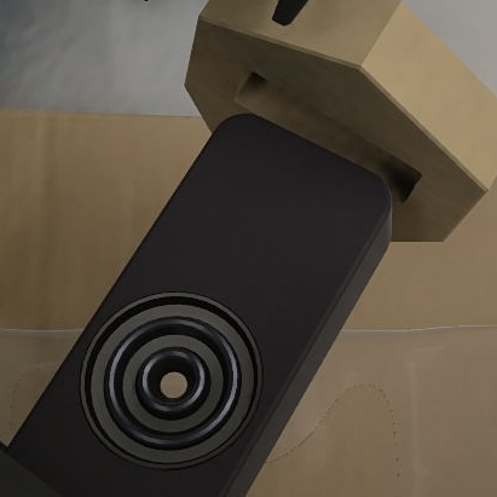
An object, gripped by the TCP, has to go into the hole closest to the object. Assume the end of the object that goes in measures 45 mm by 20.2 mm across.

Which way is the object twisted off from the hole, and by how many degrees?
Counterclockwise, 11.8°

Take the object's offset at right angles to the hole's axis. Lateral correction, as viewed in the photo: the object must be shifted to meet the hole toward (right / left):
Left

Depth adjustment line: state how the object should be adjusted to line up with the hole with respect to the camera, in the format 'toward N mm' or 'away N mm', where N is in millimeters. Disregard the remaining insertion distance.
toward 1.9 mm
